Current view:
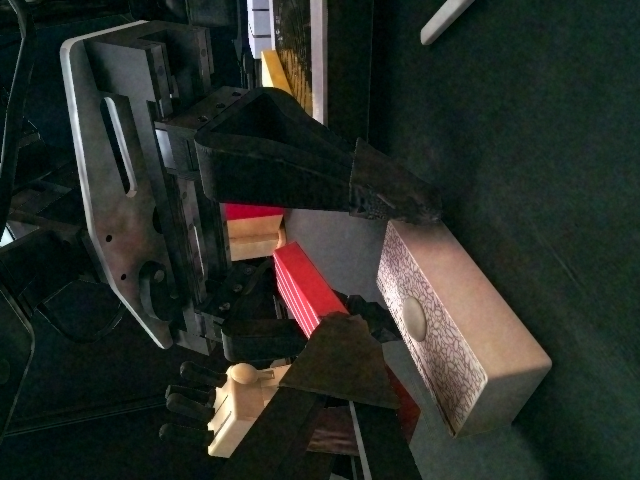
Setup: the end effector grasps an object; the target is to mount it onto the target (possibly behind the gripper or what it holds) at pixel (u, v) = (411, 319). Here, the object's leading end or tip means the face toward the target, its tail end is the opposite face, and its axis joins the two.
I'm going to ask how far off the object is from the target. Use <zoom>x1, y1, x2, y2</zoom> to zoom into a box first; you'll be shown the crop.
<zoom>180, 140, 520, 480</zoom>
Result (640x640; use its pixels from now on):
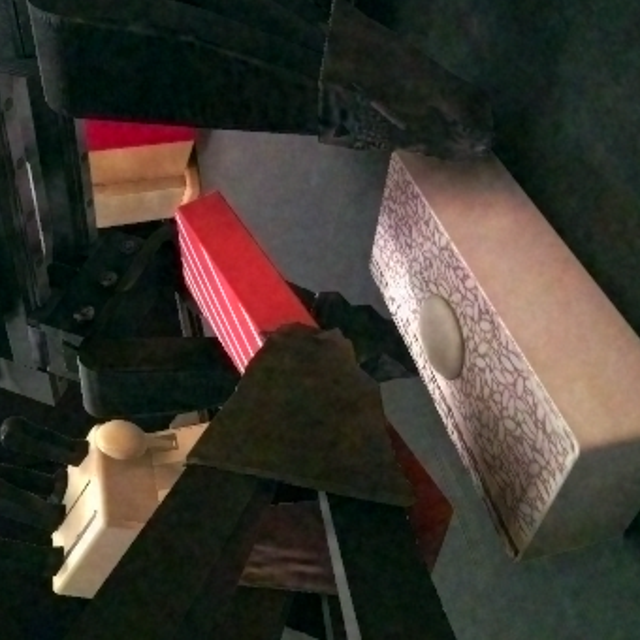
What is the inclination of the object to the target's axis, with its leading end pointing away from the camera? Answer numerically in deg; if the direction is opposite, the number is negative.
+5.1
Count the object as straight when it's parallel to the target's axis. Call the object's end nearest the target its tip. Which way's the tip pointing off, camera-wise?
Away from the camera.
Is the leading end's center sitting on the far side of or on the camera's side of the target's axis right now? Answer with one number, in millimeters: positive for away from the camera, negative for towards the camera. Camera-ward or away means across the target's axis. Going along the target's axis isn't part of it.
+3
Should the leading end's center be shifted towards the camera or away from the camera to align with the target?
towards
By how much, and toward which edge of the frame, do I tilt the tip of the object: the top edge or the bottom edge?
14.9° toward the bottom edge
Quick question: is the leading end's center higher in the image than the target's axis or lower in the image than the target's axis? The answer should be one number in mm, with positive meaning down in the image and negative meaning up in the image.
0
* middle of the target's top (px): (434, 338)
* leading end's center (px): (312, 358)
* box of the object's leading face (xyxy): [216, 186, 458, 574]
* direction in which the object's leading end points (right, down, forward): [0.87, -0.34, 0.35]
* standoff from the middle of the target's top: 23 mm
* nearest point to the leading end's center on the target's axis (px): (317, 359)
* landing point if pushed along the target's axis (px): (427, 337)
